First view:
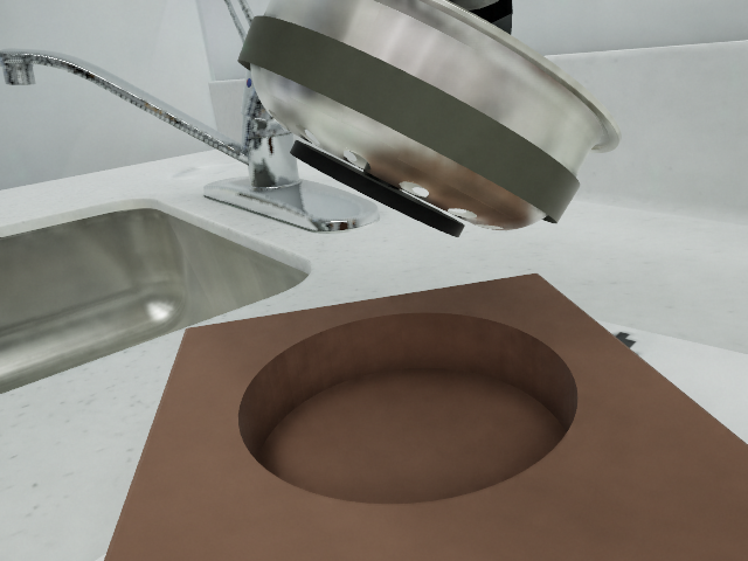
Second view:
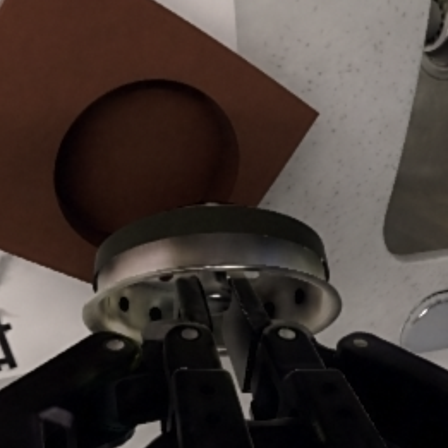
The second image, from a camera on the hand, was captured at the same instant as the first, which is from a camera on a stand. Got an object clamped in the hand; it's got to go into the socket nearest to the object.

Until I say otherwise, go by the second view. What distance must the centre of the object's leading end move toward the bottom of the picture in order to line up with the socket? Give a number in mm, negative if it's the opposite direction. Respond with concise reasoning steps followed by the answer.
Leading end at [208, 234], socket at [150, 173]
Gap along the axis ≈ 43.8 mm
Pushed straight in, it lands at [170, 181]
Its miss has a component of 9.5 px toward the bottom of the picture
Scale that way ≈ 2.25 px/mm
Offset = 9.5 / 2.25 = 4.2 mm
Final answer: -4.2

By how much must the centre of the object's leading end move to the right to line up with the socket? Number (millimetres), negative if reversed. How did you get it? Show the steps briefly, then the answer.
Leading end at [208, 234], socket at [150, 173]
Gap along the axis ≈ 43.8 mm
Pushed straight in, it lands at [170, 181]
Its miss has a component of 20.4 px to the right
Scale that way ≈ 2.37 px/mm
Offset = 20.4 / 2.37 = 8.6 mm
Final answer: -8.6

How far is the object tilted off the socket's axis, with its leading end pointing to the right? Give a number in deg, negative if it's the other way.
13

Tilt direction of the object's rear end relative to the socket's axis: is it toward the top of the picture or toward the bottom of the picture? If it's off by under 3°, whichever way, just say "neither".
down
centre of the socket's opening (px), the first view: [403, 383]
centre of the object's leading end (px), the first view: [375, 194]
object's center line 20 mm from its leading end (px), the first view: [416, 111]
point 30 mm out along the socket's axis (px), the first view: [392, 265]
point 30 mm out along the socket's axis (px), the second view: [173, 207]
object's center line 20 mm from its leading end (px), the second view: [211, 289]
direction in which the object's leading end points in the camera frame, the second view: [0.04, -0.87, 0.49]
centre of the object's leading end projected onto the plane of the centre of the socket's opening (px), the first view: [393, 364]
